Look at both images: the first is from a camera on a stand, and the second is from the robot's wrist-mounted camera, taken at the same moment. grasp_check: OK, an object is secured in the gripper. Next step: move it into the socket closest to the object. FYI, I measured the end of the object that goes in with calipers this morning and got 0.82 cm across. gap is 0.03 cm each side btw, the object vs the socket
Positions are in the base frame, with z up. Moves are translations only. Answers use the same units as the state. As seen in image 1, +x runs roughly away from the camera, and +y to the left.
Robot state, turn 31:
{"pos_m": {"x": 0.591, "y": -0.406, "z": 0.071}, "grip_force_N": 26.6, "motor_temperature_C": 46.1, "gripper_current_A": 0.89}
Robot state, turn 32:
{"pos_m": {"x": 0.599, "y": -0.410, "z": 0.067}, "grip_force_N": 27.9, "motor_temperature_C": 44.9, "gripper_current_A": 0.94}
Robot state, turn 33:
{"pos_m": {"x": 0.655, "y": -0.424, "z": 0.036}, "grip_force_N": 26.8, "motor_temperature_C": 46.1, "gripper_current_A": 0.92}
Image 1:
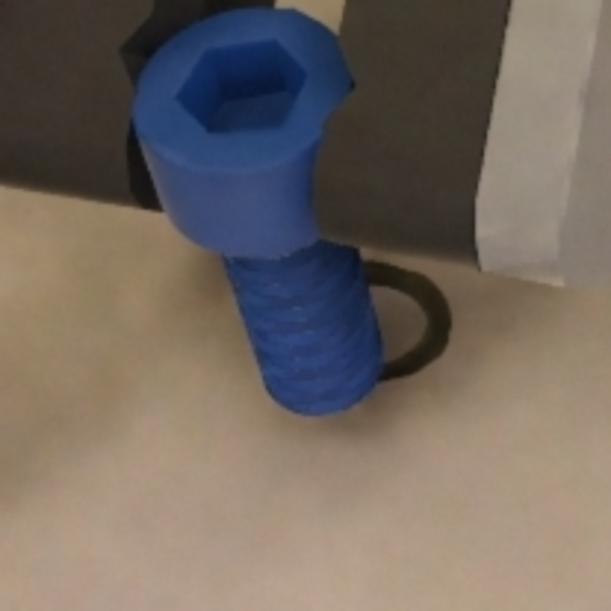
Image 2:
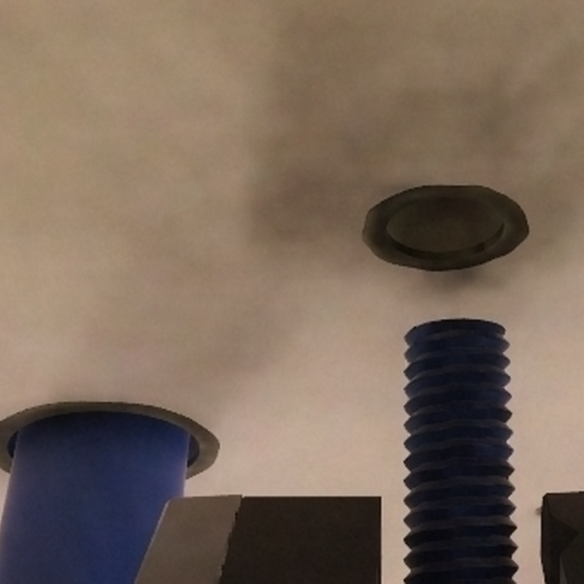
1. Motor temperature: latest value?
46.1 C

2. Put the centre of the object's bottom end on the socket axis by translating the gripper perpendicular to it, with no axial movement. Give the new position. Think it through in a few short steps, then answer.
Now at {"x": 0.655, "y": -0.424, "z": 0.036}
Move by {"x": 0.008, "y": -0.003, "z": 0.000}
x: 0.655 + 0.008 = 0.663
y: -0.424 - 0.003 = -0.427
z: 0.036 + 0.000 = 0.036
=> {"x": 0.663, "y": -0.427, "z": 0.036}
